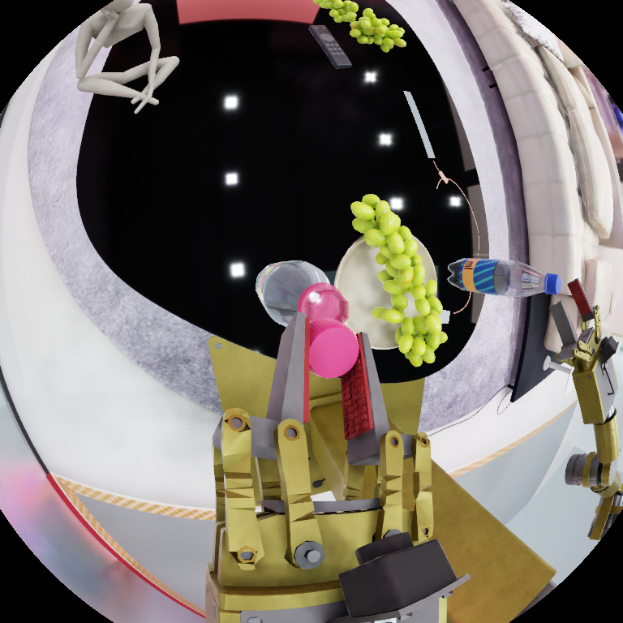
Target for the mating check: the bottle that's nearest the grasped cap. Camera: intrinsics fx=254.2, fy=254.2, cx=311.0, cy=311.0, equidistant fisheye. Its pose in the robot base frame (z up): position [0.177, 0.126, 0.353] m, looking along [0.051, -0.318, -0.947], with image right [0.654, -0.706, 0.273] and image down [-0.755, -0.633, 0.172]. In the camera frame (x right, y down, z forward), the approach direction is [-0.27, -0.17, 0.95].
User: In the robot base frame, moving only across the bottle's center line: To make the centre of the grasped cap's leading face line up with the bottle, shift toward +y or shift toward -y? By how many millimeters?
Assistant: +y, 6.5 mm
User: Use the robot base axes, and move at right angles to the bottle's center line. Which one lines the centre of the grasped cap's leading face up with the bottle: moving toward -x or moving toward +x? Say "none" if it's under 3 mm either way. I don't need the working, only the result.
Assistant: +x
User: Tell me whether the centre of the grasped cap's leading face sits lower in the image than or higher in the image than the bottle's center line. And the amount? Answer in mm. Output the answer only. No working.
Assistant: lower, 16.7 mm
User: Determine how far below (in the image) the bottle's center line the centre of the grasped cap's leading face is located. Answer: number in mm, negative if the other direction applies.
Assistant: +16.7
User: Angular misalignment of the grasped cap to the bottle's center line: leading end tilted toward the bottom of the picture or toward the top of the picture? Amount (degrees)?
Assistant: 0 degrees
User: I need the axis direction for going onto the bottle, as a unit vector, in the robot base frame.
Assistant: [0.00, 0.00, -1.00]
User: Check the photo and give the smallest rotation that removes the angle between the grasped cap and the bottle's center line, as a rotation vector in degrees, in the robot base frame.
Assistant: [0, 0, 0]
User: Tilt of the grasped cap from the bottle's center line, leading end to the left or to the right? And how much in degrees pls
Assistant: 0 degrees
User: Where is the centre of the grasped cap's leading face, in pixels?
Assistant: [324, 344]
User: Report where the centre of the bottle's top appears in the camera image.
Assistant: [330, 311]
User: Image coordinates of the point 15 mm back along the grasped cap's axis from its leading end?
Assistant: [333, 352]
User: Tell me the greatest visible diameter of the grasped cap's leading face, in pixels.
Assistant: 54 px
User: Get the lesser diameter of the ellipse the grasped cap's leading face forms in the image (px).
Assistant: 48 px
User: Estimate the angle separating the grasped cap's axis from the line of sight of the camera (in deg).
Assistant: 26 degrees
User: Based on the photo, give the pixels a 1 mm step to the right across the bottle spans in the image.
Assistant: 1.6
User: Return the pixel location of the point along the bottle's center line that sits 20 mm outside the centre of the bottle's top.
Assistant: [343, 318]
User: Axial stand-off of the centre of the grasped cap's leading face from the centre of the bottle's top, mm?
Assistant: 9.0 mm
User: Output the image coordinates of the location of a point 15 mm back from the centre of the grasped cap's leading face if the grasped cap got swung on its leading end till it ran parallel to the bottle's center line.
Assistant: [333, 352]
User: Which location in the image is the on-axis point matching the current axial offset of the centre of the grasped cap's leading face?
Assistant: [336, 314]
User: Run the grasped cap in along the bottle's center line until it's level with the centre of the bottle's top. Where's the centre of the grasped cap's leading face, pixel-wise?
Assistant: [319, 339]
